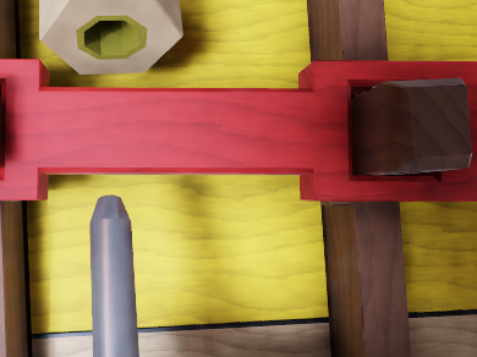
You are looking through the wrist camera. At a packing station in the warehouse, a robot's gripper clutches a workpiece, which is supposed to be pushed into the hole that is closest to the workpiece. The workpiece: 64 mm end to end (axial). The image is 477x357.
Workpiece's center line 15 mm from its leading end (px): (113, 284)
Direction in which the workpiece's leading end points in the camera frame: [-0.07, -0.91, 0.41]

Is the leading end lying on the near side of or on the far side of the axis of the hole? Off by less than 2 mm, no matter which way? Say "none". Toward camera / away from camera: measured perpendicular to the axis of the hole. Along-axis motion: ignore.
Far side

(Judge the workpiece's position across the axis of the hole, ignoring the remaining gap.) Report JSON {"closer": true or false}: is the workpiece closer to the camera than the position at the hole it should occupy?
{"closer": false}
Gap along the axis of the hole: 31.7 mm
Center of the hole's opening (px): (112, 38)
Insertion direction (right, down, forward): [-0.07, -0.91, 0.42]
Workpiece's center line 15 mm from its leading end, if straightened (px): (113, 284)
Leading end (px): (109, 198)

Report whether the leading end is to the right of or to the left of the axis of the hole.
Left

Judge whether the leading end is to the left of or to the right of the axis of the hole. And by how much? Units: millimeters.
1.9 mm left
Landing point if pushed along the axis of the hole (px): (102, 48)
